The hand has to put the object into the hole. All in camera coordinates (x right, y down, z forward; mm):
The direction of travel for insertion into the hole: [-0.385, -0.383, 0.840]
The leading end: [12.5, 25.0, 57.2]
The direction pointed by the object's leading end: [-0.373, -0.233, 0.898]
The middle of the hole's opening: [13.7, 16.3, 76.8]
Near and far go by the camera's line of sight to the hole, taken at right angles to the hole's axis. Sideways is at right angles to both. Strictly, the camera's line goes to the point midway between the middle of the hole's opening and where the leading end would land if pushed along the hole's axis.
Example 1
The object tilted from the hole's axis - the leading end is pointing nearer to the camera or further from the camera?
further
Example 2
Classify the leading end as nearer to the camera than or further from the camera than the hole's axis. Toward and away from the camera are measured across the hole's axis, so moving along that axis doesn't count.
nearer
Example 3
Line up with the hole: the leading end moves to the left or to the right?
right
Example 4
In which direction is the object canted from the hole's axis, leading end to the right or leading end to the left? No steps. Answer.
left
